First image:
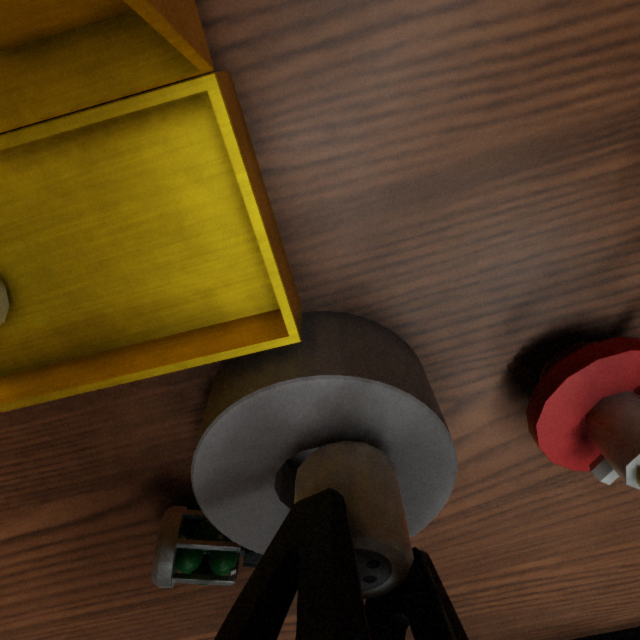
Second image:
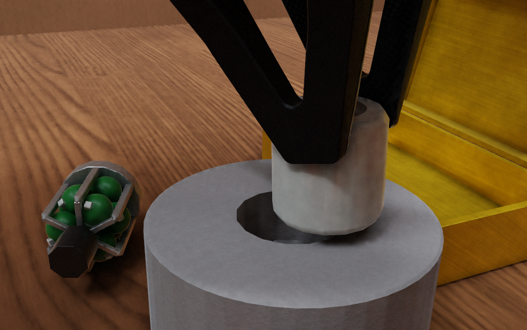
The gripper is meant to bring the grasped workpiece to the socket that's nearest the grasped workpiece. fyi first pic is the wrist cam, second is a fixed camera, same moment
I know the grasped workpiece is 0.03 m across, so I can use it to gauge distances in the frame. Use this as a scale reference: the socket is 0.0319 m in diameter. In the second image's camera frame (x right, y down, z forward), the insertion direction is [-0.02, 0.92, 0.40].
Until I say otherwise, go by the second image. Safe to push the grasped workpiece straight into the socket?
No. Tilt the grasped workpiece's rear end 2 deg to the right, pivoting on its leading end. Move the grasped workpiece 9.7 mm to the left and 3.4 mm further from the camera. Then guide it straight in.
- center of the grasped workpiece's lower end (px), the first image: x=345, y=473
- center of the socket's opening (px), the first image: x=325, y=483
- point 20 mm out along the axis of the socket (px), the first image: x=329, y=541
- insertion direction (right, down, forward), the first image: [-0.04, -0.49, 0.87]
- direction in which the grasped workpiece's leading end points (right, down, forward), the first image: [-0.02, -0.52, 0.85]
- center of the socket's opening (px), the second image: x=292, y=214
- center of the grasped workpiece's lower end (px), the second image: x=326, y=211
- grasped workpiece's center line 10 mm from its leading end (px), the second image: x=327, y=178
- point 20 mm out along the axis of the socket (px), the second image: x=295, y=149
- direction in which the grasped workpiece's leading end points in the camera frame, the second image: [0.02, 0.92, 0.38]
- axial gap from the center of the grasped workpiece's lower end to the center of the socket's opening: 3.5 mm
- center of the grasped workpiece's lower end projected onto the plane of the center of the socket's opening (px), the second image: x=326, y=222
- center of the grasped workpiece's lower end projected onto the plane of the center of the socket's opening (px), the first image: x=344, y=464
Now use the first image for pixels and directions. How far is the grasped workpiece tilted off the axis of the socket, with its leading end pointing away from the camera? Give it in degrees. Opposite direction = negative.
-2
